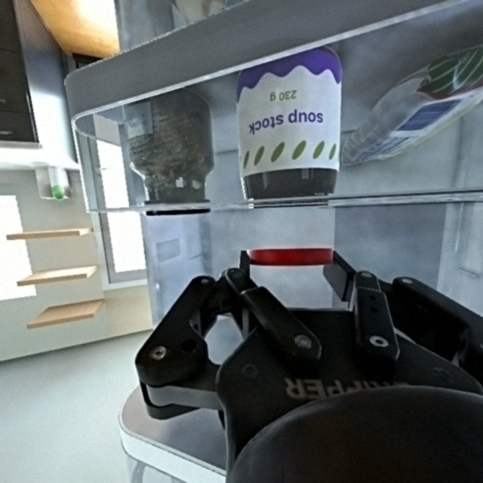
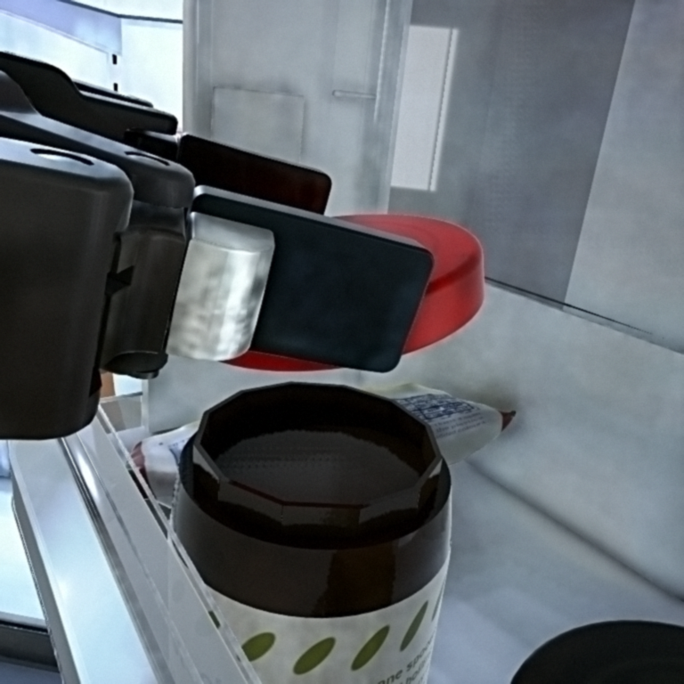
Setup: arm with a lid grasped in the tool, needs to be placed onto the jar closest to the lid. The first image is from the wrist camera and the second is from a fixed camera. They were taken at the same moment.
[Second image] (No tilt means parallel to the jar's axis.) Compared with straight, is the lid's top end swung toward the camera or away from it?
The top end is swung toward the camera.

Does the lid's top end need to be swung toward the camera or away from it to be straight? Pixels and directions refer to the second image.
The top end needs to be swung away from the camera.

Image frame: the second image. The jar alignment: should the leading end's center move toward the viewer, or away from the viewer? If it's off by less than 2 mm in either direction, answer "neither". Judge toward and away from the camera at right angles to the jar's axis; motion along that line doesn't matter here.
neither
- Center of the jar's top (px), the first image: (287, 207)
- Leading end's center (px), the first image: (287, 249)
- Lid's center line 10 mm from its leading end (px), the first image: (288, 262)
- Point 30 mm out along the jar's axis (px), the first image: (287, 246)
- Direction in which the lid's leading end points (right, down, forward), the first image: [-0.02, -1.00, 0.05]
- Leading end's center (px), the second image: (332, 301)
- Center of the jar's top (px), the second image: (319, 433)
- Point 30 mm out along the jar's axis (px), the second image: (331, 312)
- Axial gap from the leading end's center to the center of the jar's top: 32 mm
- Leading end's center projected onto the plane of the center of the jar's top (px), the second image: (319, 432)
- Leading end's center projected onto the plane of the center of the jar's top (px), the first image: (287, 207)

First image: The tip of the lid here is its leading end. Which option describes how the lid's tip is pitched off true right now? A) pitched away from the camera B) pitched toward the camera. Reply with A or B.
A

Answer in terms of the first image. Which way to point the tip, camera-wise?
Toward the camera.
